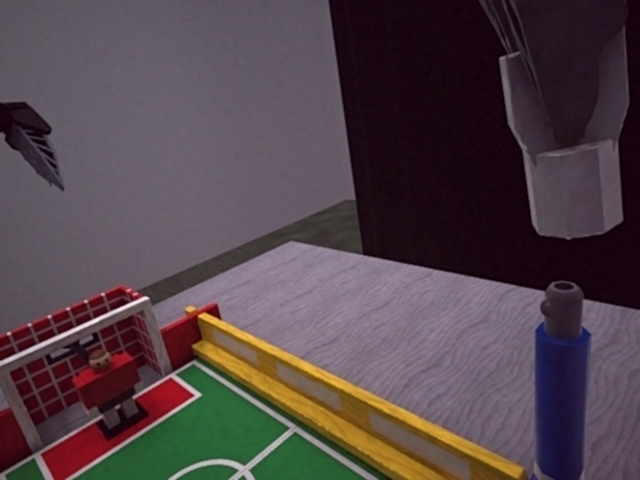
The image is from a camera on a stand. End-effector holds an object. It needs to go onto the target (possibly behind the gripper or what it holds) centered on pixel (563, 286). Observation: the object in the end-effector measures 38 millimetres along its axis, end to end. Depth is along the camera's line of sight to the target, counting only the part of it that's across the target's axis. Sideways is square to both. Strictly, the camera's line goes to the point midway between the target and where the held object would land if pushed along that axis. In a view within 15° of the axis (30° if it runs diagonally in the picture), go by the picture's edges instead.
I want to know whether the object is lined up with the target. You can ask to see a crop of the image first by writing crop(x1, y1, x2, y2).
crop(370, 30, 640, 300)
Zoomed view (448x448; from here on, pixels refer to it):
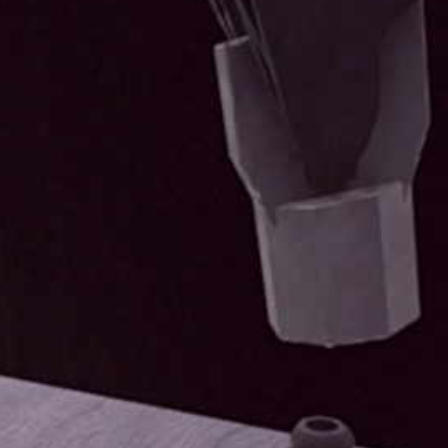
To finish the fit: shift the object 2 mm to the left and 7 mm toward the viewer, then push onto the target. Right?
No. That move goes the wrong way. Swing the object's rear end 6° to the right, pivoting on its lower end. Shift the object 2 mm to the left and 7 mm away from the viewer. Then guide it straight on.
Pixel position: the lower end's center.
(340,321)
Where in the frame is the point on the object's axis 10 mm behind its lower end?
(333,248)
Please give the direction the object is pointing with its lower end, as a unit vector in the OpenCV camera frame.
[0.27, 0.91, 0.30]
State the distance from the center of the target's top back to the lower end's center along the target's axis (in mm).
19
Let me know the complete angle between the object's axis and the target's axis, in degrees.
7
